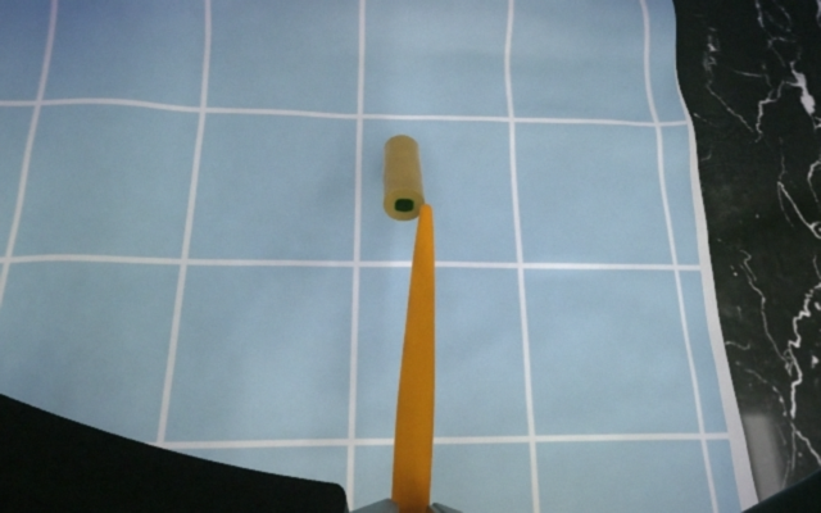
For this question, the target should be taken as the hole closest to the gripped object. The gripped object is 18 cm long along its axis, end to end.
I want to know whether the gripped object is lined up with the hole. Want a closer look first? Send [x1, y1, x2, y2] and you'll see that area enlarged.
[380, 160, 510, 290]
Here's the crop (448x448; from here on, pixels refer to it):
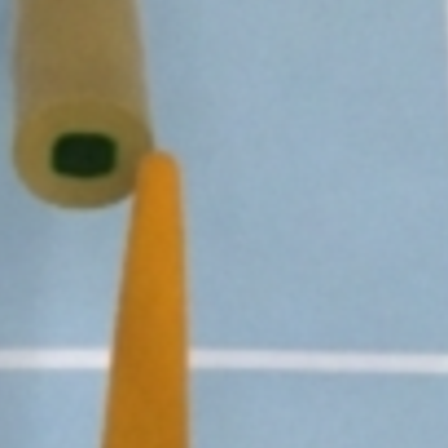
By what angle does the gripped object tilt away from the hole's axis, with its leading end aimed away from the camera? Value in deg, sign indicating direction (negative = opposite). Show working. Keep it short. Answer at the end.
If it were straight, the gripped object would be seen about 40° from end-on
It's seen about 43° from end-on
Its rear end leans 43 - 40 = 3° away from the camera, so its leading end points towards the camera
=> -3
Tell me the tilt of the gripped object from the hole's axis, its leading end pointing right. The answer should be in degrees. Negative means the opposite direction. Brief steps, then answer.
Leading end at [159, 156]
30 mm back along its center line: [147, 377]
If it were straight, that would be at [182, 366]
The difference has a component of 35.2 px left
At about 10.76 px/mm, that's 35.2 / 10.76 = 3.3 mm
Its rear end leans asin(3.3 / 30) = 6° that way, so its leading end points right
=> 6
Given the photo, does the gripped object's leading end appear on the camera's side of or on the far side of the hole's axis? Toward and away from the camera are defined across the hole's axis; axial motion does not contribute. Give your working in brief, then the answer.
Leading end at [159, 156], hole at [83, 156]
Gap along the axis ≈ 6.6 mm
Pushed straight in, it lands at [155, 117]
Its miss has a component of 32.9 px towards the camera
Scale that way ≈ 7.15 px/mm
Offset = 32.9 / 7.15 = 4.6 mm
=> Camera's side
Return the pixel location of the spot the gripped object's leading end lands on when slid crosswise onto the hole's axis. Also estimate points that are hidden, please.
[85, 195]
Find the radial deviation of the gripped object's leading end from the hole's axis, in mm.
9.5 mm
